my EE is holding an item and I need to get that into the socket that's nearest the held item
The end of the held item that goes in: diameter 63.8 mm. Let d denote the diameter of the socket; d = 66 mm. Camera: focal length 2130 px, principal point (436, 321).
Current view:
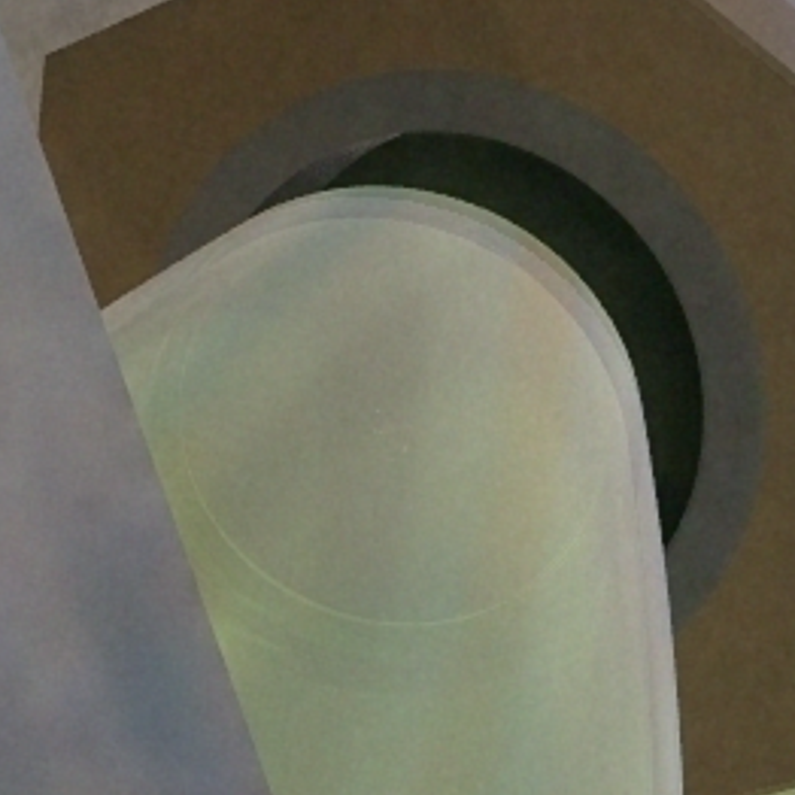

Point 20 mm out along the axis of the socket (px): (381, 436)
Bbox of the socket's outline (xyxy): [195, 132, 702, 659]
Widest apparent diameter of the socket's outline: 538 px
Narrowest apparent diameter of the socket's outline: 495 px
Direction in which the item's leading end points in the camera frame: [0.17, -0.34, 0.92]
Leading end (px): (392, 425)
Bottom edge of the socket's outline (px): (438, 658)
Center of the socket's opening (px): (438, 400)
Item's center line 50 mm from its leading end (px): (293, 632)
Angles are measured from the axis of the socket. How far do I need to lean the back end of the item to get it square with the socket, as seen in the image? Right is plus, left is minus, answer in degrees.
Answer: -9.1°
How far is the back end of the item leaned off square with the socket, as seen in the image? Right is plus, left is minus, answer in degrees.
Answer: 9.1°
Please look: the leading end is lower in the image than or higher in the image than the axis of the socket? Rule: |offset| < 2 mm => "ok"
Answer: ok
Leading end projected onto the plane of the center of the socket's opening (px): (438, 396)
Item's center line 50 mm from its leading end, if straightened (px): (208, 539)
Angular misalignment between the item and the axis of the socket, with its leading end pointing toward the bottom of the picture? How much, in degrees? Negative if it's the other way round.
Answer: -10.0
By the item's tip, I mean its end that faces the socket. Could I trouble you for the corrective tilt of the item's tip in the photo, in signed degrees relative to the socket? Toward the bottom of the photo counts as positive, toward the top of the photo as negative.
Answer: +10.0°
